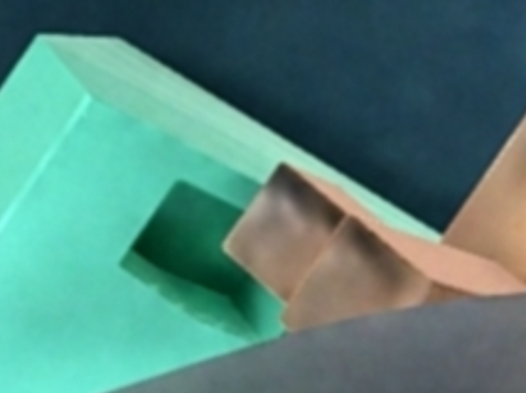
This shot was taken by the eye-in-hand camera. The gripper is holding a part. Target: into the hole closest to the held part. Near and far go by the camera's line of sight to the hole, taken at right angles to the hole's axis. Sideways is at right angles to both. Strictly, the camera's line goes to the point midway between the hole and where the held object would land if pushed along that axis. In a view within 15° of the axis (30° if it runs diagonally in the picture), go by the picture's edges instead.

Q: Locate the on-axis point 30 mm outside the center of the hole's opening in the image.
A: (318, 378)
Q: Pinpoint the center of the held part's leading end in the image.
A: (306, 234)
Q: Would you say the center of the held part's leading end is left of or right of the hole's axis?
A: right
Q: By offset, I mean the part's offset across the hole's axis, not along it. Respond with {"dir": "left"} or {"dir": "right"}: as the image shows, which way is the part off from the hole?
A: {"dir": "right"}
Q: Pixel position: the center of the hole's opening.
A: (225, 268)
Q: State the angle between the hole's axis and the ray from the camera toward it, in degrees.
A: 36°
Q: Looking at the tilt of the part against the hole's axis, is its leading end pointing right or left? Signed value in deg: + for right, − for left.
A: -5
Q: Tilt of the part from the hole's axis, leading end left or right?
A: left
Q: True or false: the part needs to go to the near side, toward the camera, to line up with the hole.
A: False
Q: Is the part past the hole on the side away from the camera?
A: No
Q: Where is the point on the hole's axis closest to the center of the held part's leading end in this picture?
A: (251, 299)
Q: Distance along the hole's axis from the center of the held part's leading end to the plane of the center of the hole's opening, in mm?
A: 9 mm
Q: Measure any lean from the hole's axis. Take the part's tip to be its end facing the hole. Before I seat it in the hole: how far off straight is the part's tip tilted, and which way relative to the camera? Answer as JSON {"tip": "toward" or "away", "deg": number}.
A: {"tip": "toward", "deg": 16}
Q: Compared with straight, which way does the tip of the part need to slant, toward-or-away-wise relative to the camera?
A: Away from the camera
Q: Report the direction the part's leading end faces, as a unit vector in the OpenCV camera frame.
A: [-0.72, -0.49, 0.50]
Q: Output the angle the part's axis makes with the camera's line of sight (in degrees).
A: 54°
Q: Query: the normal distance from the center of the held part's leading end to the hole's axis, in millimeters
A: 11 mm
